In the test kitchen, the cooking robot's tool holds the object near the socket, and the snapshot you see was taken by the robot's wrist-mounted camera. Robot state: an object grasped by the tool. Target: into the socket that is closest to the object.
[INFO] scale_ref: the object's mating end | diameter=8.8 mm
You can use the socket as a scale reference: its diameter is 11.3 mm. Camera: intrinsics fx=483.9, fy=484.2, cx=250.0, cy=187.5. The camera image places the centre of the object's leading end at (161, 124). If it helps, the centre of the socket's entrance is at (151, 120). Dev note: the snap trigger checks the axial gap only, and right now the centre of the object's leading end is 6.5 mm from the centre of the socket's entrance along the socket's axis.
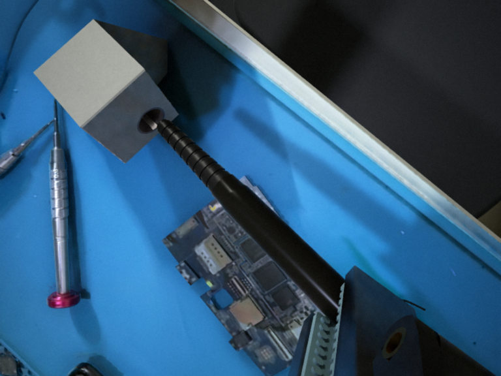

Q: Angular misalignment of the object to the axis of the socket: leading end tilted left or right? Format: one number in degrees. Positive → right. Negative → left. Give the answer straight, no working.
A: -1
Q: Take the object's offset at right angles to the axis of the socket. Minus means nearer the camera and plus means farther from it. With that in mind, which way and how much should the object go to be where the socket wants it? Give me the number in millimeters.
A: +2.6 mm
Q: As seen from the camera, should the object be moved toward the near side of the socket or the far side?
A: far
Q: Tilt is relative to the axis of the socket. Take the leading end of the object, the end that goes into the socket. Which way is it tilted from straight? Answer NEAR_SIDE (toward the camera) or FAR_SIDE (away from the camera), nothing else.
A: NEAR_SIDE
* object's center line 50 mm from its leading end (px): (248, 211)
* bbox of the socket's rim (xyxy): [139, 108, 162, 132]
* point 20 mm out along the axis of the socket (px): (181, 151)
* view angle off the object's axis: 58 deg
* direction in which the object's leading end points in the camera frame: [-0.68, -0.66, 0.33]
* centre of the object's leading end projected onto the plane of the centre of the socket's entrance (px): (152, 114)
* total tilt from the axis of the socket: 4 deg
